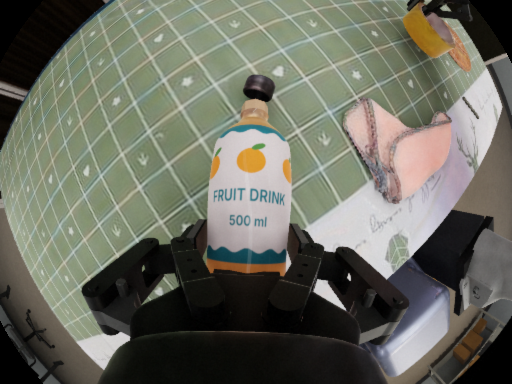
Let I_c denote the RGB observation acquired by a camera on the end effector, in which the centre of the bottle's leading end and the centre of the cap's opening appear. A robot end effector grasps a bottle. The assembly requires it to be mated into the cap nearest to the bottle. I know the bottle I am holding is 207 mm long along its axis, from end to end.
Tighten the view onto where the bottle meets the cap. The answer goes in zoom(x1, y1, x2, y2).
zoom(170, 40, 300, 170)
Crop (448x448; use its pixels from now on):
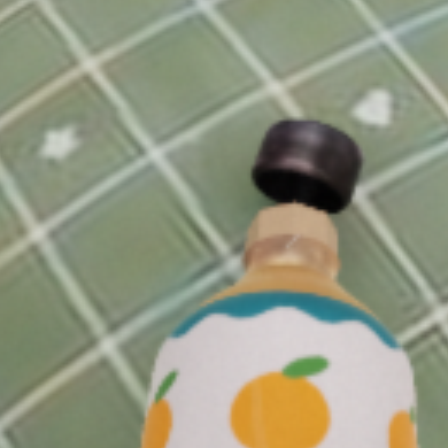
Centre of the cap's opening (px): (299, 192)
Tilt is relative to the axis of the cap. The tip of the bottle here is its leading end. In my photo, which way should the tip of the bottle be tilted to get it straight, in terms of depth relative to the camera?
Toward the camera
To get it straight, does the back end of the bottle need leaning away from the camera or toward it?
Away from the camera
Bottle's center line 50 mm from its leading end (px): (282, 391)
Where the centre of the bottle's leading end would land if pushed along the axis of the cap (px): (306, 190)
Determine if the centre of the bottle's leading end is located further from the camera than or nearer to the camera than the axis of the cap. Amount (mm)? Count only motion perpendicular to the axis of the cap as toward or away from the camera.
Hard to tell from this view: somewhere between 8.0 mm nearer and 3.0 mm further. I'd look again from closer, or from another side.
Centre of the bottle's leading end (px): (292, 231)
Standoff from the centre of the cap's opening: 13.2 mm
